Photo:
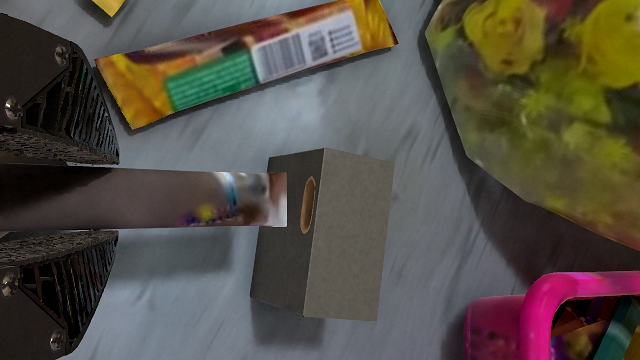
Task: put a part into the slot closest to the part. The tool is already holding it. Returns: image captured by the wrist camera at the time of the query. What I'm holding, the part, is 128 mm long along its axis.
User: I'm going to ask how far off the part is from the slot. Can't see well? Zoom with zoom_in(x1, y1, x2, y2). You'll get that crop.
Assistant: zoom_in(80, 30, 400, 350)
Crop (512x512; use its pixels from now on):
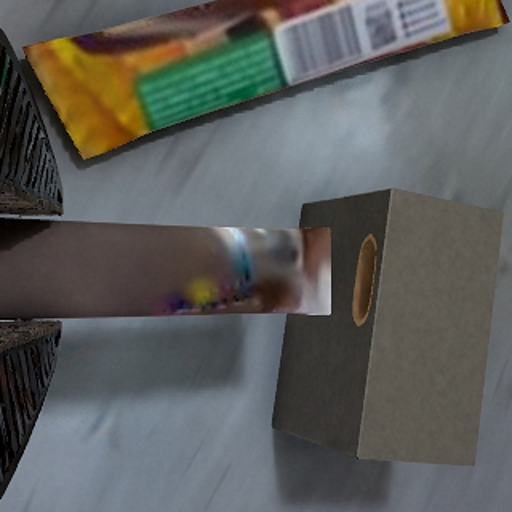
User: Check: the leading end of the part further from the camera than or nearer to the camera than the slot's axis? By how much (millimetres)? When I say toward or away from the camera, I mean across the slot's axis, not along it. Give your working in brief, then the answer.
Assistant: Leading end at (330,271), slot at (364,279)
Gap along the axis ≈ 17.6 mm
Pushed straight in, it lands at (390,281)
Its miss has a component of 25.5 px nearer to the camera
Scale that way ≈ 1.75 px/mm
Offset = 25.5 / 1.75 = 14.6 mm
Final answer: nearer, 14.6 mm
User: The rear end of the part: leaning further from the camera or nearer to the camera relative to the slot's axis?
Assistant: nearer
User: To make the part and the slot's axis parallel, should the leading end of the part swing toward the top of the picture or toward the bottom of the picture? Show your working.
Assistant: Leading end at (330,271)
50 mm back along its center line: (146,269)
If it were straight, that would be at (136,238)
The difference has a component of 28.7 px toward the bottom of the picture
At about 4.44 px/mm, that's 28.7 / 4.44 = 6.5 mm
Its rear end leans asin(6.5 / 50) = 7° that way, so its leading end points toward the top of the picture
Final answer: down
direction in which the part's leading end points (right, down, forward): [0.78, 0.03, 0.62]
